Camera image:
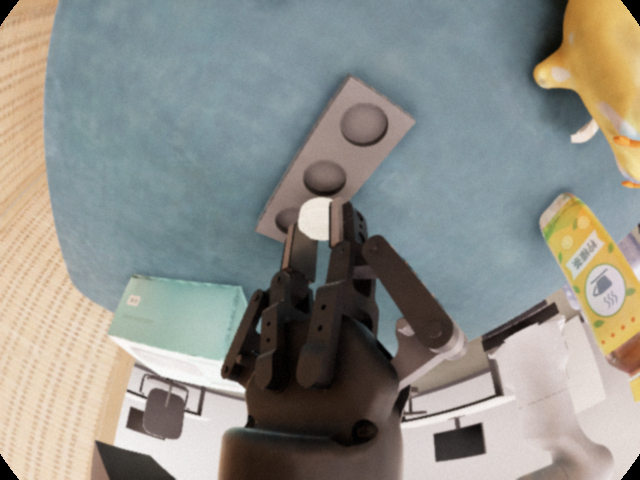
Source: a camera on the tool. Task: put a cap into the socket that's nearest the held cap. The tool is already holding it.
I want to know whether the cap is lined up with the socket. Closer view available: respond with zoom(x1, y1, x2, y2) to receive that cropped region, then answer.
zoom(250, 130, 370, 250)
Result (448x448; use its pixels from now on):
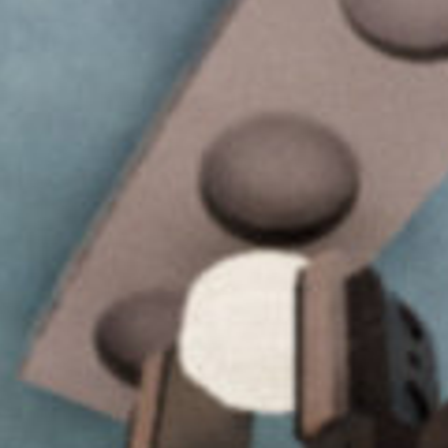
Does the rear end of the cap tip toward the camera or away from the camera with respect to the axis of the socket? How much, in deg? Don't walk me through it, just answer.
away, 4.9°
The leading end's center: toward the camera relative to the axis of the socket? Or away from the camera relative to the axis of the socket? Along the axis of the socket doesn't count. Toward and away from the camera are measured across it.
away
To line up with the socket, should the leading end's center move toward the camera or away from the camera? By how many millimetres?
toward, 12.8 mm
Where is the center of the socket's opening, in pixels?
[278, 183]
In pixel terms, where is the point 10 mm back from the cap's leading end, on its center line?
[267, 352]
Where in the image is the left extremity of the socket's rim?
[197, 181]
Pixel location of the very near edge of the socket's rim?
[280, 111]
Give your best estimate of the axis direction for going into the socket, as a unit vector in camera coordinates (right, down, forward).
[0.03, -0.71, 0.70]
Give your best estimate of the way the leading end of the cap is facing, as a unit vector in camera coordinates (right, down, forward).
[0.03, -0.77, 0.64]
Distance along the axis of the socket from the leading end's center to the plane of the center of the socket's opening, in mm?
21.8 mm
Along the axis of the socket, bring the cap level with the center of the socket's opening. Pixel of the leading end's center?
[271, 238]
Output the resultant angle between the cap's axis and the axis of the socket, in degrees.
5.0°
